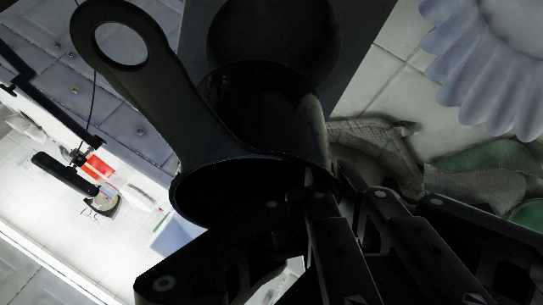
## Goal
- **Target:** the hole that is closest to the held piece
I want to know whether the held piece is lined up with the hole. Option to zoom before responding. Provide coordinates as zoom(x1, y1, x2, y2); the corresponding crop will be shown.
zoom(100, 0, 360, 260)
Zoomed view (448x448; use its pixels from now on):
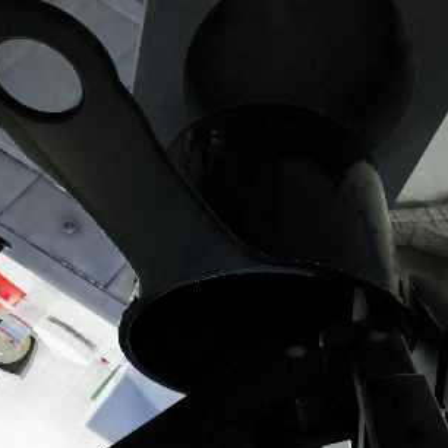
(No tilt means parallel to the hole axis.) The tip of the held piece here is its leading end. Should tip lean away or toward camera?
away
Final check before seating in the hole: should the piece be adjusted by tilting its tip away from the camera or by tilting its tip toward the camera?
It should be adjusted by tilting its tip 6° away from the camera.
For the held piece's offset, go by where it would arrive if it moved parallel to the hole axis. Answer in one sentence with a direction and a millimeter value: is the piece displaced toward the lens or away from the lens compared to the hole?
It is displaced 21.1 mm away from the lens.
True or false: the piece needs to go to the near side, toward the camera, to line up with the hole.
True
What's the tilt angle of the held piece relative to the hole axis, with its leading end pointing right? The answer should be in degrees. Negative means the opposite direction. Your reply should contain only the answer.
7
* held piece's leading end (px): (270, 184)
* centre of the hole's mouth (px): (301, 89)
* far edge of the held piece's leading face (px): (287, 247)
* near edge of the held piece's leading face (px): (246, 99)
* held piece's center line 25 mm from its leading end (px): (269, 244)
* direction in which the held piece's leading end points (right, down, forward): [-0.02, -0.81, 0.59]
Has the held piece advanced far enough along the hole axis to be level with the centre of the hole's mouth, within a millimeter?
no
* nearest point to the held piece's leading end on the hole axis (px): (309, 119)
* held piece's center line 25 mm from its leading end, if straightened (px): (278, 237)
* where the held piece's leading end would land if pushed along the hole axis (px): (265, 152)
